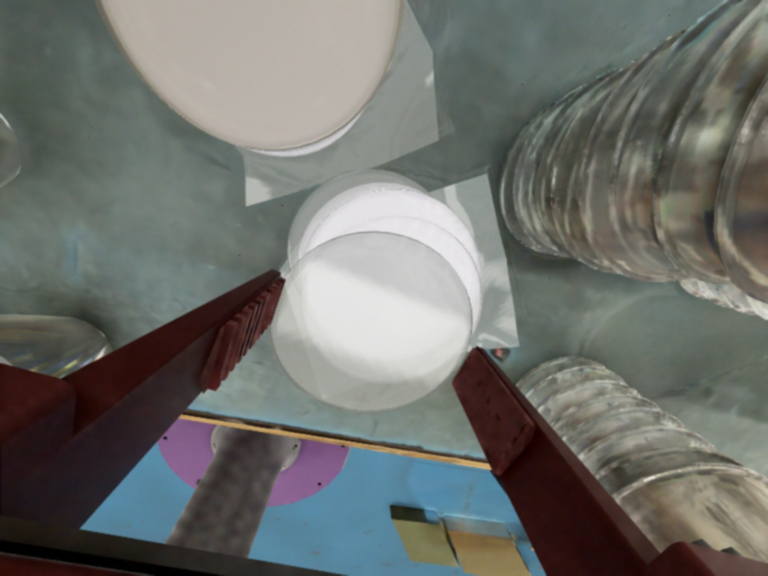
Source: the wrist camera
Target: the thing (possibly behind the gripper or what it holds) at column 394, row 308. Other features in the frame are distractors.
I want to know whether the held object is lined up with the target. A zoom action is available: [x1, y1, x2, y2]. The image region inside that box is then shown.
[130, 40, 590, 500]
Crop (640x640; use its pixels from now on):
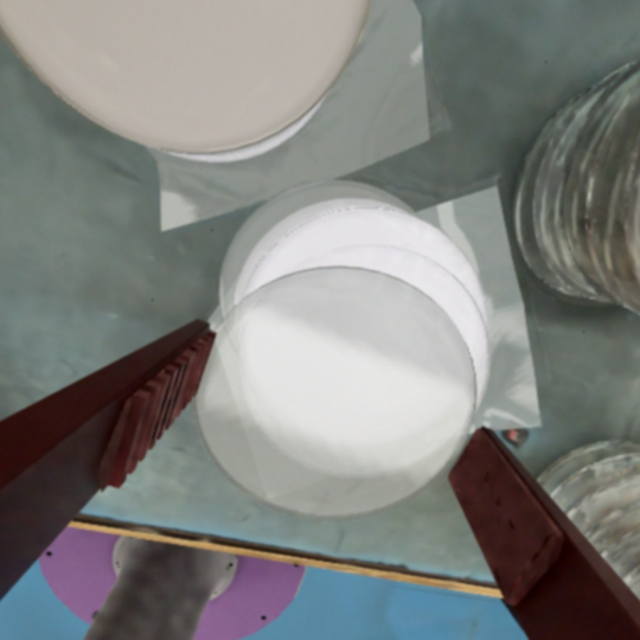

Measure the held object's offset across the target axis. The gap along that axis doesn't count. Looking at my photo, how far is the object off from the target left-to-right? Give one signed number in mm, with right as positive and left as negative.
-11.1 mm

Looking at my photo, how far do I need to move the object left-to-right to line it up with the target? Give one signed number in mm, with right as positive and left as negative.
+11.1 mm

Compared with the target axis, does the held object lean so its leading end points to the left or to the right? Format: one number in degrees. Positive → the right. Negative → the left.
1

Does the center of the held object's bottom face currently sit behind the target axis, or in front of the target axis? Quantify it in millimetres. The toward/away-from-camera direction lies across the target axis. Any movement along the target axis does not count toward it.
behind, 4.8 mm
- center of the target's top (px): (367, 373)
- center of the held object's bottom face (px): (337, 405)
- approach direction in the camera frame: [-0.07, -0.30, 0.95]
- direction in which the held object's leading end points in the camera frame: [-0.06, -0.31, 0.95]
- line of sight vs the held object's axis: 28 degrees
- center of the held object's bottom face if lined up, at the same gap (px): (370, 385)
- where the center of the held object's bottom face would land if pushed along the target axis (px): (337, 391)
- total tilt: 1 degree
